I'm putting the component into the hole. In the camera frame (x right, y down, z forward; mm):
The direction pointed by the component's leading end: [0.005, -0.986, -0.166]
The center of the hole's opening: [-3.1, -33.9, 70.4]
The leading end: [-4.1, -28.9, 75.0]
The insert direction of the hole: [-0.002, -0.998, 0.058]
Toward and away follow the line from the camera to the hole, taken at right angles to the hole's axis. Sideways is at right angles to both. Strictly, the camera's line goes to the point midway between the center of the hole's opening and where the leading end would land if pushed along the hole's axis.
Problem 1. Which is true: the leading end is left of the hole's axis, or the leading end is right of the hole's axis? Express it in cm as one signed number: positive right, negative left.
-0.1
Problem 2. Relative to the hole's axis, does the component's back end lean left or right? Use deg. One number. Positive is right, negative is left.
0
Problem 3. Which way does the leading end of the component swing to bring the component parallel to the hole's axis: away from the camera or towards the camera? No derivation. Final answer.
Away
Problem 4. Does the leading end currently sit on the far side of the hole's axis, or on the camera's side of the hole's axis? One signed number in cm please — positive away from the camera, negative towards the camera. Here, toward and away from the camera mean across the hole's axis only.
+0.5
